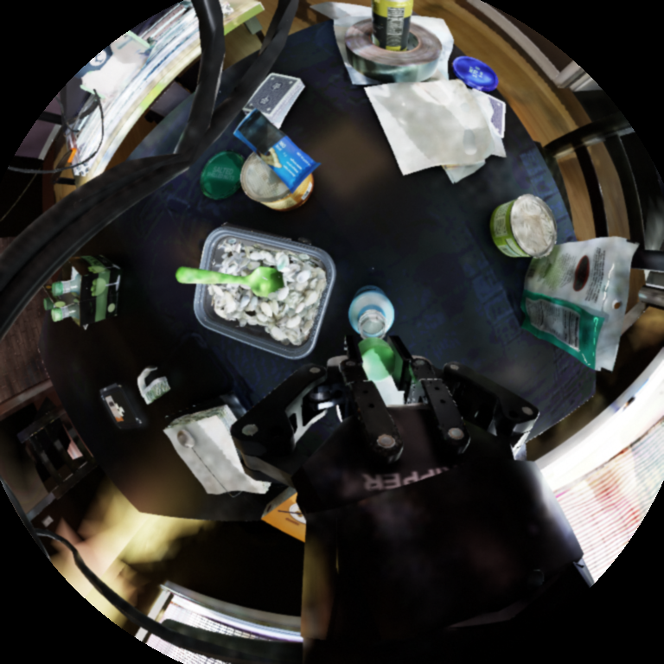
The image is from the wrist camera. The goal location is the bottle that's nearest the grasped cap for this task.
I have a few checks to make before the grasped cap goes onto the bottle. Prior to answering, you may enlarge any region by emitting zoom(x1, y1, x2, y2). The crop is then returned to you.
zoom(320, 300, 420, 400)
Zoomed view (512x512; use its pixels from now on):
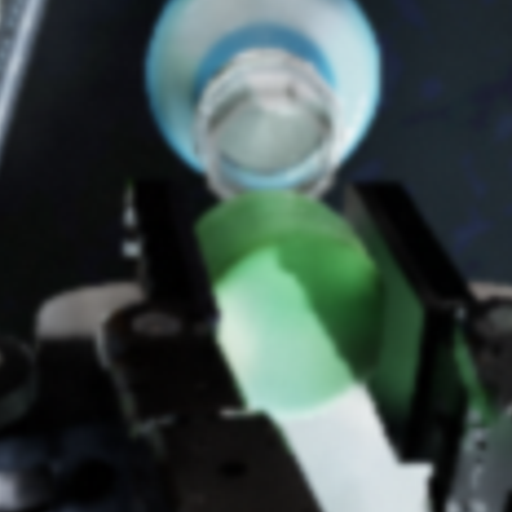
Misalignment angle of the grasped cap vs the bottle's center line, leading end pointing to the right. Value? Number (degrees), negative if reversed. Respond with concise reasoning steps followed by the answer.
Leading end at [266, 277]
10 mm back along its center line: [280, 305]
If it were straight, that would be at [267, 304]
The difference has a component of 12.6 px to the right
At about 7.88 px/mm, that's 12.6 / 7.88 = 1.6 mm
Its rear end leans asin(1.6 / 10) = 9° that way, so its leading end points to the left
=> -9
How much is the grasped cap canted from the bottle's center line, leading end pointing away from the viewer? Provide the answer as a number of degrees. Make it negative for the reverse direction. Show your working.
Leading end at [266, 277]
10 mm back along its center line: [280, 305]
If it were straight, that would be at [267, 304]
The difference has a component of 2.2 px away from the viewer
At about 7.35 px/mm, that's 2.2 / 7.35 = 0.3 mm
Its rear end leans asin(0.3 / 10) = 2° that way, so its leading end points toward the viewer
=> -2
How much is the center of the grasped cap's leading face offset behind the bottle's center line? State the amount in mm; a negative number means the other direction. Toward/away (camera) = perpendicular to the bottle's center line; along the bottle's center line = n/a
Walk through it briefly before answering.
Leading end at [266, 277], bottle at [270, 160]
Gap along the axis ≈ 29.0 mm
Pushed straight on, it lands at [263, 212]
Its miss has a component of 51.9 px away from the viewer
Scale that way ≈ 6.22 px/mm
Offset = 51.9 / 6.22 = 8.3 mm
=> 8.3
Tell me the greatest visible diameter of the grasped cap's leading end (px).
186
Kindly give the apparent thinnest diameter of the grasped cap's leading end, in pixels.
169
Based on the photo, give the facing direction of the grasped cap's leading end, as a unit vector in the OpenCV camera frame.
[-0.03, -0.27, 0.96]
